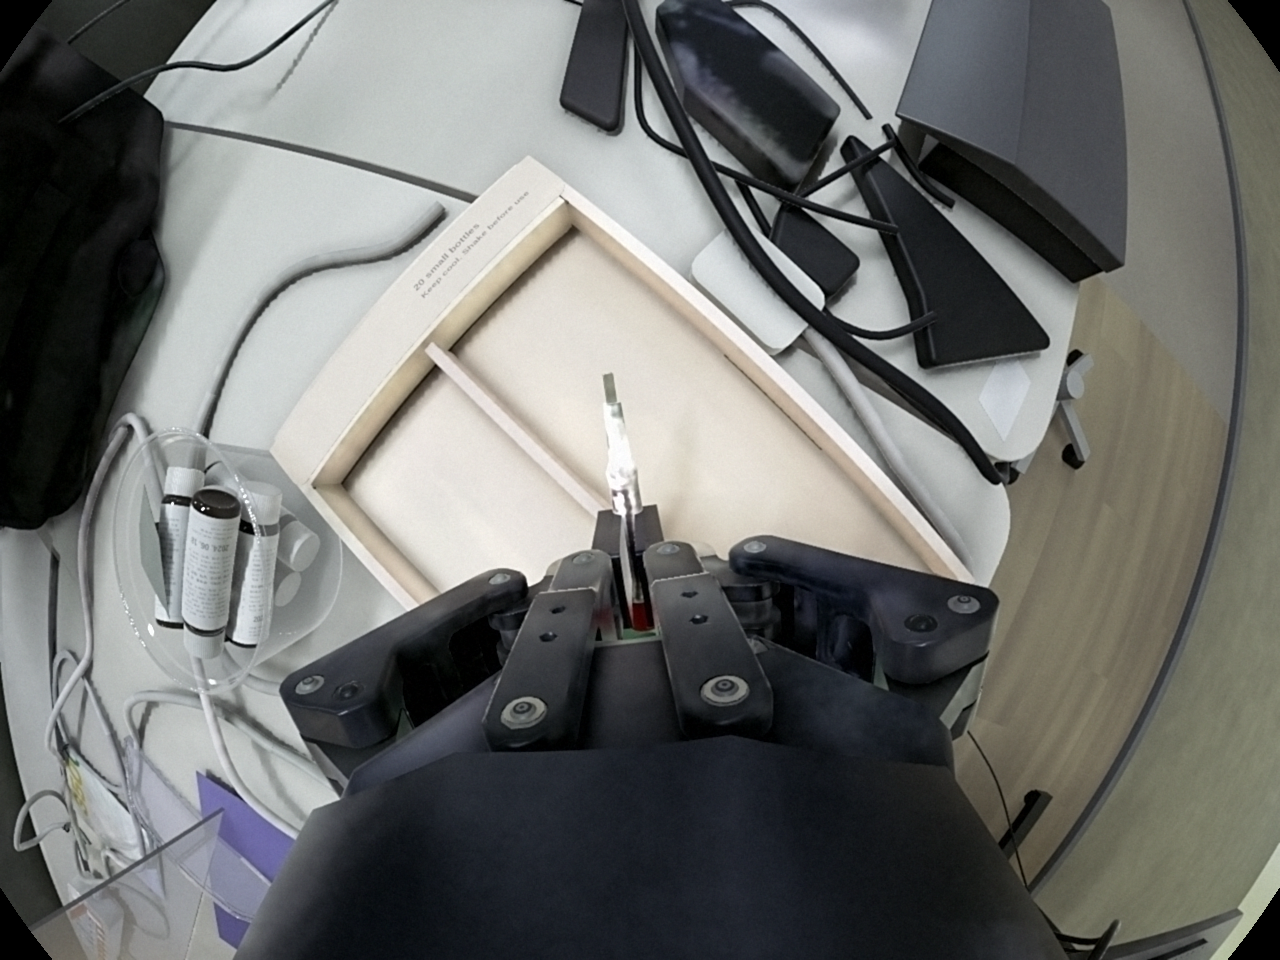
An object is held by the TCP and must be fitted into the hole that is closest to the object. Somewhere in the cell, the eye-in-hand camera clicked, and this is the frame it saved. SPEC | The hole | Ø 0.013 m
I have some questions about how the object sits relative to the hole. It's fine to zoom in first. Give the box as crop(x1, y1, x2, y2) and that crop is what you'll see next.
crop(560, 490, 750, 680)
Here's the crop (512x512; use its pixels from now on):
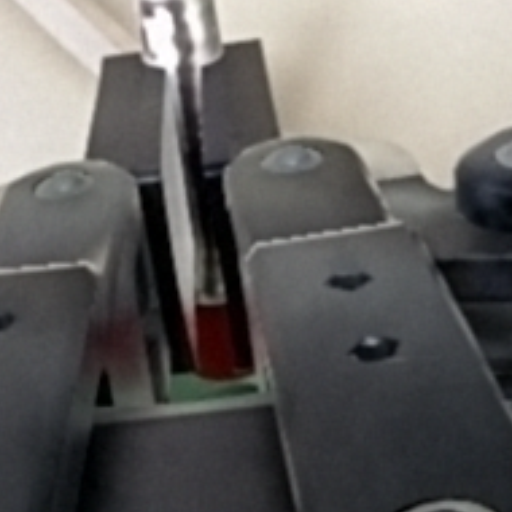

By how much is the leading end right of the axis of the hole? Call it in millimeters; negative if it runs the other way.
0.1

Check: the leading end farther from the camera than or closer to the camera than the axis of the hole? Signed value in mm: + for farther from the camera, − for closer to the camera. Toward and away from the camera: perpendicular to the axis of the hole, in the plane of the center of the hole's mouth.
-3.3

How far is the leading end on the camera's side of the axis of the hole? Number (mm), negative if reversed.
3.3

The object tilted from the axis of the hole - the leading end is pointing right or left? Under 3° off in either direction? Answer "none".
none
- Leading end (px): (230, 365)
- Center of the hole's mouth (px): (237, 412)
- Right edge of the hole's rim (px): (288, 404)
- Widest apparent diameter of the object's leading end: 96 px
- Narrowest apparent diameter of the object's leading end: 51 px
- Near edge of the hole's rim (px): (242, 441)
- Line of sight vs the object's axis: 58°
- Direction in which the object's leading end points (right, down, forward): [0.13, 0.95, 0.28]
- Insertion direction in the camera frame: [0.13, 0.95, 0.28]
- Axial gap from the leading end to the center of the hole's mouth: 9.3 mm
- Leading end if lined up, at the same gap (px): (228, 351)
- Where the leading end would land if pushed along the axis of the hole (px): (240, 426)
